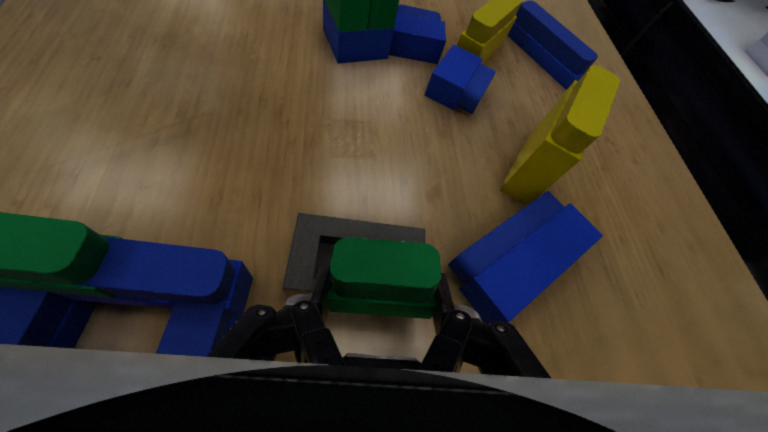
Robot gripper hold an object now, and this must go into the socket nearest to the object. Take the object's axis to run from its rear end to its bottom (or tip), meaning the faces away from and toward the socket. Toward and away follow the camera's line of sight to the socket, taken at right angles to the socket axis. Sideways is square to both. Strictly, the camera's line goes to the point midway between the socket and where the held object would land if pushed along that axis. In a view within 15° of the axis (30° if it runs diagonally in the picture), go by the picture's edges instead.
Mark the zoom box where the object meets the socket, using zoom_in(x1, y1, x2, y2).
zoom_in(270, 180, 510, 420)
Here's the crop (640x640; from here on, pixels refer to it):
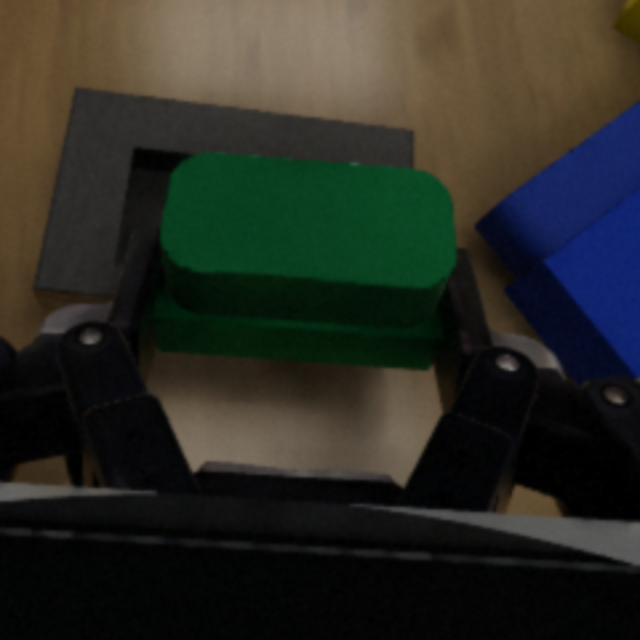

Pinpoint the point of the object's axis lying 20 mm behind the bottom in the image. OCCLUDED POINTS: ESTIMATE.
x=303, y=260

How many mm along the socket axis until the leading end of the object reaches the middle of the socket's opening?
8.3 mm

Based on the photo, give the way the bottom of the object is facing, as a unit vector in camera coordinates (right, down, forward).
[-0.07, 0.61, 0.79]

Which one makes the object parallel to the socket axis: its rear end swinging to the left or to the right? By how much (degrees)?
right, 9 deg

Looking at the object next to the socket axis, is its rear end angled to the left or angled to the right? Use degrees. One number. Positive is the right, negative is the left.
-9

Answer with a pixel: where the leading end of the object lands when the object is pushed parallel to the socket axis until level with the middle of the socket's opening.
x=292, y=306

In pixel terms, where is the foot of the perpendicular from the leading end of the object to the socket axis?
x=253, y=208

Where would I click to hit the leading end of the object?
x=297, y=297

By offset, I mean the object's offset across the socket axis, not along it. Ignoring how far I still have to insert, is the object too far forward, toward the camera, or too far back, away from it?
It's too far forward.

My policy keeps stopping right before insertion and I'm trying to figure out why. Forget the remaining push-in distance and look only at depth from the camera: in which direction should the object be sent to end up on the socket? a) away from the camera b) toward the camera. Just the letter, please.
a

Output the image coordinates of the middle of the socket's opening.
x=249, y=219

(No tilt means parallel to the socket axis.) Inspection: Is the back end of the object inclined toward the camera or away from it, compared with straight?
The back end is inclined 7° away from the camera.

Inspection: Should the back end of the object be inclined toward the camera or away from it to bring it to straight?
The back end should be inclined 7° toward the camera.
